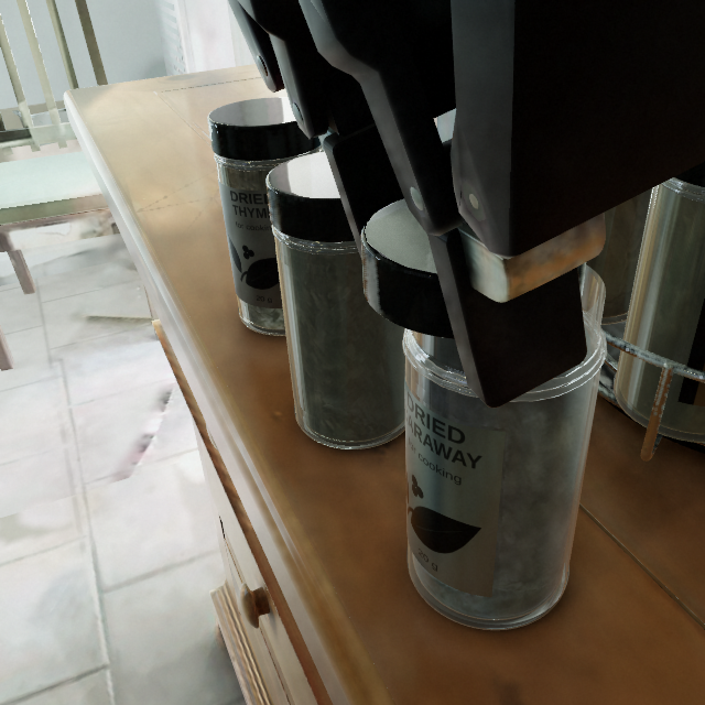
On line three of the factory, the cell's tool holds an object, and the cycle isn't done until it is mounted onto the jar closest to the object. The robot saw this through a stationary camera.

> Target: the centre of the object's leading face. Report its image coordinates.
[470, 284]
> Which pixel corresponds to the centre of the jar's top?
[506, 283]
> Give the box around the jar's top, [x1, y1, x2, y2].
[410, 243, 604, 332]
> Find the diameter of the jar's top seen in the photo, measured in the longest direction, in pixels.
194
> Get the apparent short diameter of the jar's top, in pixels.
88
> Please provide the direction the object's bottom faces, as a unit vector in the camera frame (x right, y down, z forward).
[0.06, 0.84, 0.54]
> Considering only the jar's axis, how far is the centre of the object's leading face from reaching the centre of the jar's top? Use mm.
1.8 mm
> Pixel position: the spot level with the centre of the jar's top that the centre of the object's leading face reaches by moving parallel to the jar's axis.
[470, 291]
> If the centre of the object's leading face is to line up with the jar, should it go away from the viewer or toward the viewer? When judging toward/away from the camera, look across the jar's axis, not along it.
Away
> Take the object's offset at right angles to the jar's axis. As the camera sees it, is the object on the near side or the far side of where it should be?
the near side
